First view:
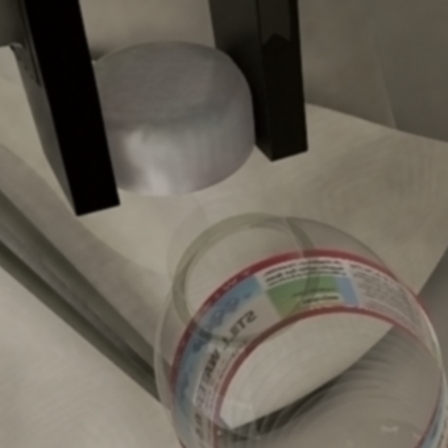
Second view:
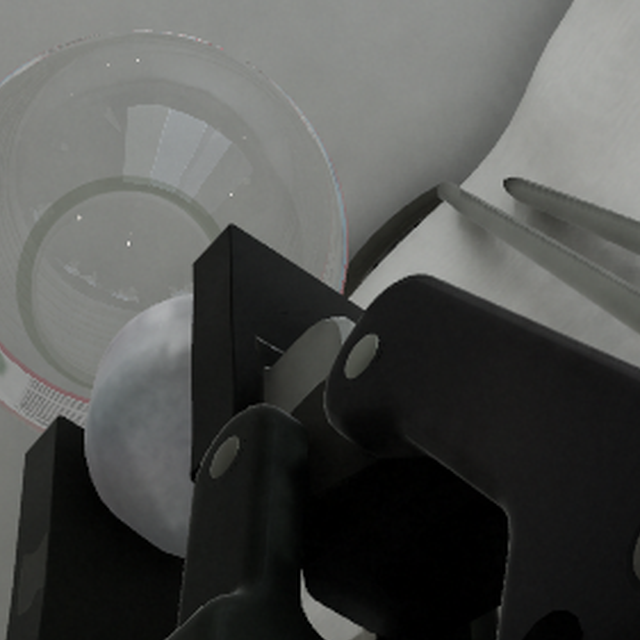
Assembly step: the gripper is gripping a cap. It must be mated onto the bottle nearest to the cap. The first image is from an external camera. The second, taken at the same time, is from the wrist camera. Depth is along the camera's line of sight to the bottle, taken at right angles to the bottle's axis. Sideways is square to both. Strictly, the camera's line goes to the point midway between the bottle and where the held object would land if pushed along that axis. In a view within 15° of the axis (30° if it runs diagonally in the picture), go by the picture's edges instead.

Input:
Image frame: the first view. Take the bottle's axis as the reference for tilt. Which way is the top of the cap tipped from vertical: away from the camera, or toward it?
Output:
away

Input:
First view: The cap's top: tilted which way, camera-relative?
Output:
Away from the camera.

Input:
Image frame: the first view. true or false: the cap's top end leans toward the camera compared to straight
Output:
false

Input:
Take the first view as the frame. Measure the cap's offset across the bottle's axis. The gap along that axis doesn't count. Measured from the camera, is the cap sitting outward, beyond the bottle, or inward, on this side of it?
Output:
Outward

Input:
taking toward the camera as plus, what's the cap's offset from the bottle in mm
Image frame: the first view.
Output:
-14.9 mm

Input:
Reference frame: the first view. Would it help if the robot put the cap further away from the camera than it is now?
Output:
No

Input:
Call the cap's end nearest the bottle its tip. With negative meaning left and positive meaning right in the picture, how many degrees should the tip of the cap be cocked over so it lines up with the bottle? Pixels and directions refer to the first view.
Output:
18°
